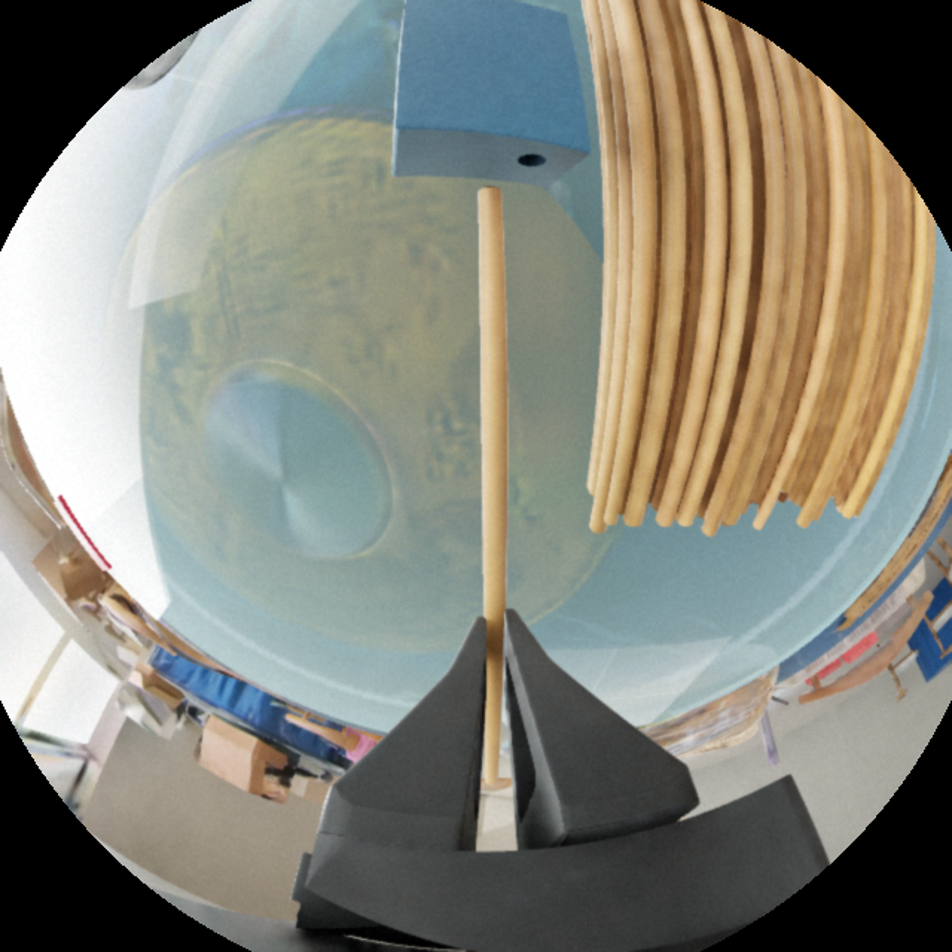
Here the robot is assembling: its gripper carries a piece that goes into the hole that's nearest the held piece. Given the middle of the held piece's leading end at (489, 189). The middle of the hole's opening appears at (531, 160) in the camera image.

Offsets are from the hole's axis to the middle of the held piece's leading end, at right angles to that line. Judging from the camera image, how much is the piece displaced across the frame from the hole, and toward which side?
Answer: 9.8 mm toward the left

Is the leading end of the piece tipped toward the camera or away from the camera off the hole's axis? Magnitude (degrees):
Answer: 0°

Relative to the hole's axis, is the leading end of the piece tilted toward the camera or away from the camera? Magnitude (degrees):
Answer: 0°

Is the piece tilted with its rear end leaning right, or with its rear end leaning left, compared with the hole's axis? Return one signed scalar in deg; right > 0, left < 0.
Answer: 0
